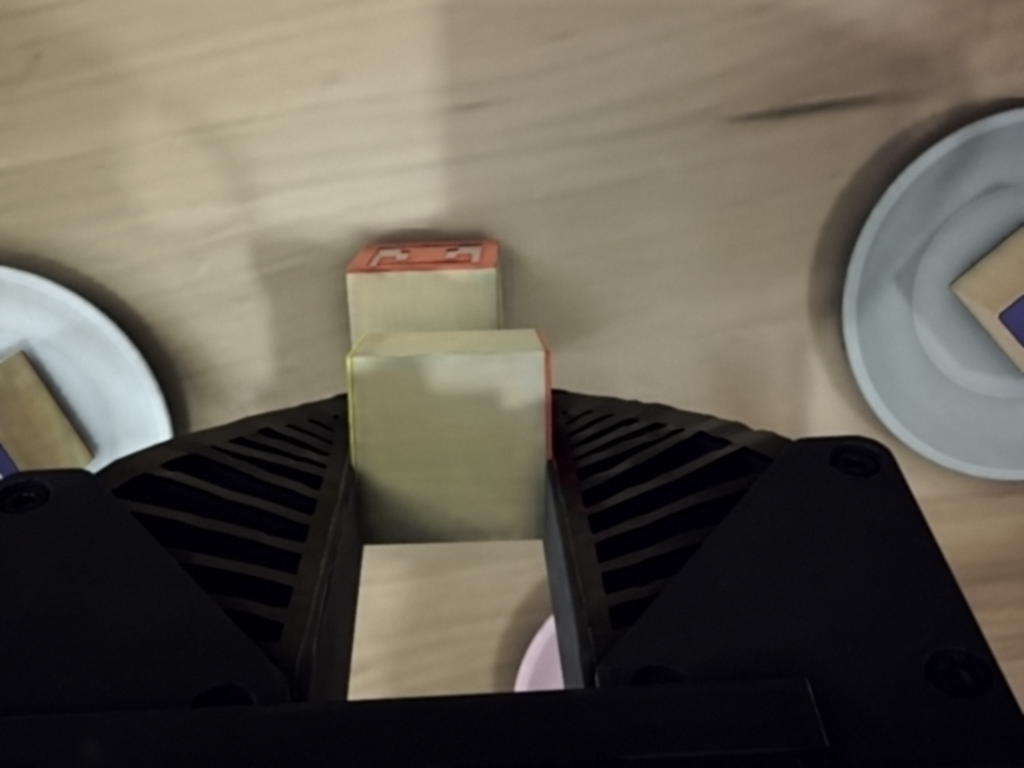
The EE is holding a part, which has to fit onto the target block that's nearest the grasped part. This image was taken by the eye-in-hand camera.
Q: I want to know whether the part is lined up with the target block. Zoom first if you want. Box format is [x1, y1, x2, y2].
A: [210, 160, 640, 590]
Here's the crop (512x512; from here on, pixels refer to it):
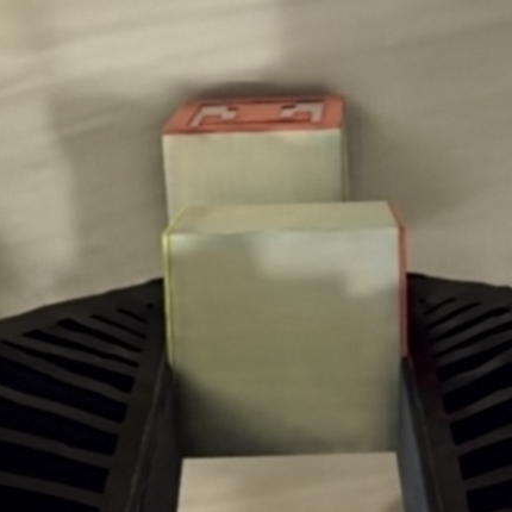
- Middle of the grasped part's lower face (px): (291,302)
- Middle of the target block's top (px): (256,217)
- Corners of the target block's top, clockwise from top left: (160,129), (341,123), (349,302), (174,308)
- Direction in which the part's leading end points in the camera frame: [-0.03, -0.16, 0.99]
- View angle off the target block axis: 15 deg
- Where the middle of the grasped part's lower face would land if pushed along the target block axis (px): (301,249)
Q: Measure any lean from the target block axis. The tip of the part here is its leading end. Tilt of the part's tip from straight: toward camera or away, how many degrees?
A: Away, 7°
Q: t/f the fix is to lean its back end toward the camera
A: false
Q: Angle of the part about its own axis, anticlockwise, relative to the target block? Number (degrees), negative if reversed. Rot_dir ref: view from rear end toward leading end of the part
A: -1
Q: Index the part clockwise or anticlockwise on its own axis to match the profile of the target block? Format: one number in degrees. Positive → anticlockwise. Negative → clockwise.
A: +1
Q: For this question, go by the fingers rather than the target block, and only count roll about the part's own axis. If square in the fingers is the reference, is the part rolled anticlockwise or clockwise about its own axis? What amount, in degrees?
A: 1 deg clockwise
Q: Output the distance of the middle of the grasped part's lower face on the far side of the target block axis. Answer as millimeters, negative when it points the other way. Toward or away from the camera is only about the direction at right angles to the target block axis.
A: +3.2
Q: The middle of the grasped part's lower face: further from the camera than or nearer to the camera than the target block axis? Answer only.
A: Further
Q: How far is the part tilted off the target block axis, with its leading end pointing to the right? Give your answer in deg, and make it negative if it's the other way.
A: -1
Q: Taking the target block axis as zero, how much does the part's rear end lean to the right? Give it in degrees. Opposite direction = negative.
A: +1
